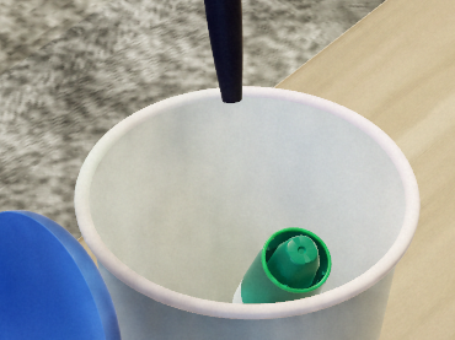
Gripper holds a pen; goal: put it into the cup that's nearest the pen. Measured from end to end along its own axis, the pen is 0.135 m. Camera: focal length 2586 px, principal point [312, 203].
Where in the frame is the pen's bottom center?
[232, 99]
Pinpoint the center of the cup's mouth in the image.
[248, 193]
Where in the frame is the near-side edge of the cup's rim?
[246, 303]
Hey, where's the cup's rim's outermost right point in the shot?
[409, 196]
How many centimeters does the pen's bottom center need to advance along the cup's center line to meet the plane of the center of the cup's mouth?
2.8 cm
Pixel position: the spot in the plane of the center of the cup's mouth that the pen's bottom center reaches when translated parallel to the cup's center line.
[230, 183]
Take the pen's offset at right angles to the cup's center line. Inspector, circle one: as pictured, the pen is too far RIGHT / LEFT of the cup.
Left
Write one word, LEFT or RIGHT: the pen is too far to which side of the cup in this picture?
LEFT
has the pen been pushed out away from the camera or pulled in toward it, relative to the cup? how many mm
pushed out away from the camera, 4 mm
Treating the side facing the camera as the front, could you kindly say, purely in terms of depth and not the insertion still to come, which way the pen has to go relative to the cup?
Toward the front
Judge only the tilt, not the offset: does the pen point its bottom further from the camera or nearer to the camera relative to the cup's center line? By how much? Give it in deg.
Nearer, 15.5°
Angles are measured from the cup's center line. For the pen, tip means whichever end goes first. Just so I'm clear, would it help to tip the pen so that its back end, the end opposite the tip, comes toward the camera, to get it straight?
Yes
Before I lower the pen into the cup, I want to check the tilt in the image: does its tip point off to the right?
Yes
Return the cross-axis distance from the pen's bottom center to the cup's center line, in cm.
0.6 cm
